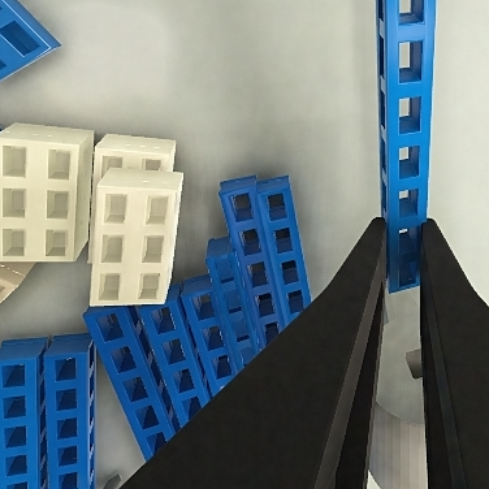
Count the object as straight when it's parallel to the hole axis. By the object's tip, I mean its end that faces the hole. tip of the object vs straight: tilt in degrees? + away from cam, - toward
+9.7°

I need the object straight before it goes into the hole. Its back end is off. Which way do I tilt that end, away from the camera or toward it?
Away from the camera.

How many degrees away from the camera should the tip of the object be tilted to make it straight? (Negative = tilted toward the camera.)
-9.7°

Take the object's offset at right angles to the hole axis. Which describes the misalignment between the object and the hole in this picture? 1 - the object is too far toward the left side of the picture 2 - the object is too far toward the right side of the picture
1

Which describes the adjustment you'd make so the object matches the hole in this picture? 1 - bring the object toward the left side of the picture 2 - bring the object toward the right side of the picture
2

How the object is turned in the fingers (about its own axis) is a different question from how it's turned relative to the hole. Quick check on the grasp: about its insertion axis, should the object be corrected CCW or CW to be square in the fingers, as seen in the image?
CW
